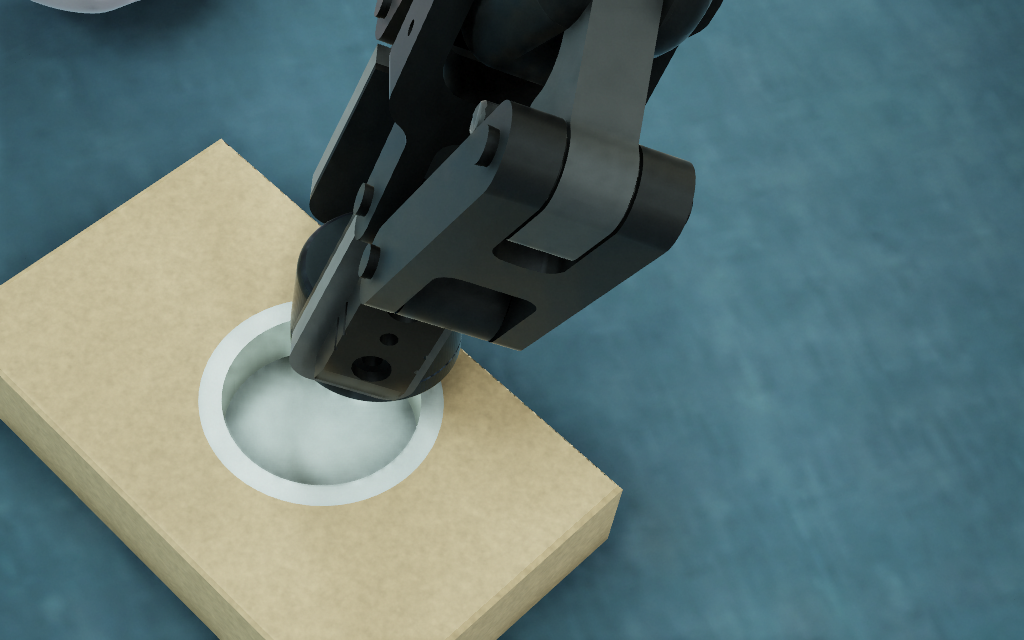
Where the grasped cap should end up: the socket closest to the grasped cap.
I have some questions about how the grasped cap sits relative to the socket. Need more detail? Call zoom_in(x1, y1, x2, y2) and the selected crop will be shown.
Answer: zoom_in(100, 90, 550, 540)
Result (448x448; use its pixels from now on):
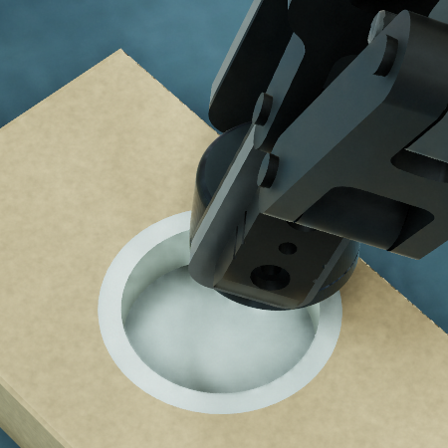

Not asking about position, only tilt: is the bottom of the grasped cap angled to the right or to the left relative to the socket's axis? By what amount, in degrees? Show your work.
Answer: Bottom at (274, 245)
10 mm back along its center line: (277, 209)
If it were straight, that would be at (277, 213)
The difference has a component of 0.2 px to the right
At about 5.68 px/mm, that's 0.2 / 5.68 = 0.0 mm
Its tail end leans asin(0.0 / 10) = 0° that way
Answer: 0 deg

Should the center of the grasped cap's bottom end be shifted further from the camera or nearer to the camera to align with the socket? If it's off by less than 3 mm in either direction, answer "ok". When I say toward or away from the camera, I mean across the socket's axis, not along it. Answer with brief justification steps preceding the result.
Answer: Bottom at (274, 245), socket at (221, 307)
Gap along the axis ≈ 2.9 mm
Pushed straight in, it lands at (273, 254)
Its miss has a component of 55.9 px further from the camera
Scale that way ≈ 4.67 px/mm
Offset = 55.9 / 4.67 = 12.0 mm
Answer: nearer

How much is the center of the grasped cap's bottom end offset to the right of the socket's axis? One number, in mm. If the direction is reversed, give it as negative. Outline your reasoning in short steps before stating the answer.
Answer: Bottom at (274, 245), socket at (221, 307)
Gap along the axis ≈ 2.9 mm
Pushed straight in, it lands at (273, 254)
Its miss has a component of 49.2 px to the right
Scale that way ≈ 5.58 px/mm
Offset = 49.2 / 5.58 = 8.8 mm
Answer: +8.8

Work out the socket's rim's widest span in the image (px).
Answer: 199

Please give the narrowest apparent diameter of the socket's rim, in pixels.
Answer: 167

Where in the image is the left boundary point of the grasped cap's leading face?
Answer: (189, 239)

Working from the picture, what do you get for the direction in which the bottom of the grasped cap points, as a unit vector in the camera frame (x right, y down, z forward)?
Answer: [-0.11, 0.65, 0.75]
